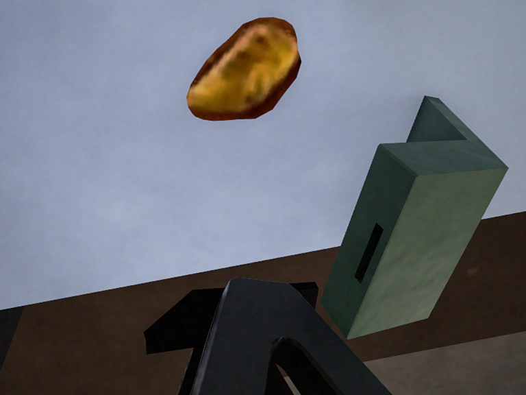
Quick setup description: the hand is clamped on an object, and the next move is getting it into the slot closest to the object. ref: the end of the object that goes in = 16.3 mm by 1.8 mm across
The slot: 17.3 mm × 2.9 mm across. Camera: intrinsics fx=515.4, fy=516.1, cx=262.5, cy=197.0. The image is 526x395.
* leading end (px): (316, 301)
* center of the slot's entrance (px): (368, 253)
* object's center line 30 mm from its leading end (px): (183, 327)
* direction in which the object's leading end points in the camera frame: [0.89, -0.08, 0.44]
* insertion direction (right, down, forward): [0.87, -0.08, 0.48]
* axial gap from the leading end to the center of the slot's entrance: 20 mm
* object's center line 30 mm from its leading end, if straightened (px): (185, 330)
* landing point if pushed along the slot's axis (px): (387, 286)

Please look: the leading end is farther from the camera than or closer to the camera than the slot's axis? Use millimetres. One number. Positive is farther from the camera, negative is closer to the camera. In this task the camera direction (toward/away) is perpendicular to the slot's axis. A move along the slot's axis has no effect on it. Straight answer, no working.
-4

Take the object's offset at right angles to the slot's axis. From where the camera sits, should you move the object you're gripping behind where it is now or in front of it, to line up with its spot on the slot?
Behind

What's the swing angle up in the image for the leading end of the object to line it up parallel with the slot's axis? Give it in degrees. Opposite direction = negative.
1

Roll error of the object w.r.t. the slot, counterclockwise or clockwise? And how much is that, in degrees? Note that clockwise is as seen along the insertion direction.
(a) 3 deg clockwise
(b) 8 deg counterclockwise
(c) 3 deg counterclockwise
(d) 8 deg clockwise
d

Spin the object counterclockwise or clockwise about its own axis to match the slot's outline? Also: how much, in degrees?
counterclockwise, 8 deg

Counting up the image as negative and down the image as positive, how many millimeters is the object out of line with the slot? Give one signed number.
+8 mm

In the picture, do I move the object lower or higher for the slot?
Move it higher in the picture.

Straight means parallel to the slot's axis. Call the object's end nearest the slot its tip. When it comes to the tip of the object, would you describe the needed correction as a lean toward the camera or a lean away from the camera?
Away

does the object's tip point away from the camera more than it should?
no
